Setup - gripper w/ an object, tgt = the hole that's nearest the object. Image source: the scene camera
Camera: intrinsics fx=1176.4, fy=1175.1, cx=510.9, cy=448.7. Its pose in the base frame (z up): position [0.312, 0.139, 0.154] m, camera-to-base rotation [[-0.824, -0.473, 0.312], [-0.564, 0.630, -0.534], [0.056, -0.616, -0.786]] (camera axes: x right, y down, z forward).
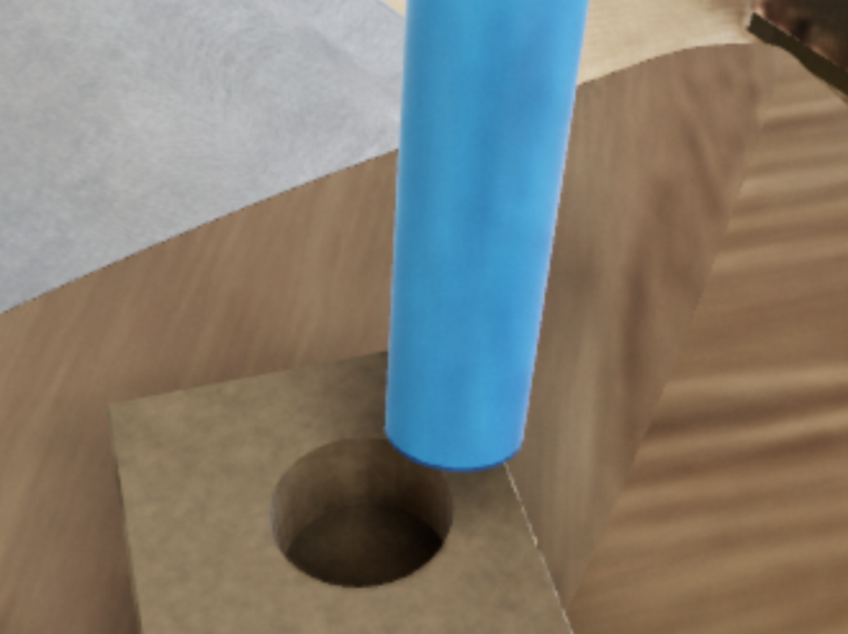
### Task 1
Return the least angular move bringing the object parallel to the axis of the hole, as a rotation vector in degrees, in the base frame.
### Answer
[-16, -7, 0]

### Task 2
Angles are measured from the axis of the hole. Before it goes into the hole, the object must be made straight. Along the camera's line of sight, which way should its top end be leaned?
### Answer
Toward the camera

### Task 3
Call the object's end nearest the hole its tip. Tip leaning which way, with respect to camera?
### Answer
Toward the camera.

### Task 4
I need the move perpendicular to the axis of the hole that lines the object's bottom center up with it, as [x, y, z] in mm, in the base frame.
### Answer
[5.3, 12.1, 0.0]

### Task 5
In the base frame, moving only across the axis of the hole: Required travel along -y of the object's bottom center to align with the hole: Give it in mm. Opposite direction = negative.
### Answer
-12.1

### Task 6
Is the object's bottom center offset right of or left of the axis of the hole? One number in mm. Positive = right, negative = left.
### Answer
+11.7

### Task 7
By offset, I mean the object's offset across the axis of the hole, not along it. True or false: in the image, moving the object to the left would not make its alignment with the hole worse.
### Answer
True

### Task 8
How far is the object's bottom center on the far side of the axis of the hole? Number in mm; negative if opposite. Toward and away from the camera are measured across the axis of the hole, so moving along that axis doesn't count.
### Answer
+6.2

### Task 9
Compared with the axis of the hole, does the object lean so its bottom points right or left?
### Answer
left

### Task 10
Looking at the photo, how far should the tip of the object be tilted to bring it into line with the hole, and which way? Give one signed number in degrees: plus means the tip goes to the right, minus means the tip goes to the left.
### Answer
4°

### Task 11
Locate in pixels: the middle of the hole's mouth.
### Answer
(361, 508)

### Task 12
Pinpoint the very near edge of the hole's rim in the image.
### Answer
(361, 587)

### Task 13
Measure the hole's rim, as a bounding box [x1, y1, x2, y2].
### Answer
[269, 437, 453, 587]

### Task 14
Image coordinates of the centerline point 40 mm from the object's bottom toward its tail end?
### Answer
(485, 115)

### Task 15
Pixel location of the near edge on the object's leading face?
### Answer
(459, 472)

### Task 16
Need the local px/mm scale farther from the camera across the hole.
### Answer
6.6

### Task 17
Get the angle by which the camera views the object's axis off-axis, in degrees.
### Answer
56°

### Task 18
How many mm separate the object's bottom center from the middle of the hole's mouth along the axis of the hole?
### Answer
7.4 mm

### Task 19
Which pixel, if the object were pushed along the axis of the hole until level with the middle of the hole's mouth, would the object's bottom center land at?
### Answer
(453, 467)

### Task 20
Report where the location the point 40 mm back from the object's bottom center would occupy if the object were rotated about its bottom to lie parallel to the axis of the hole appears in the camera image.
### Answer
(461, 172)
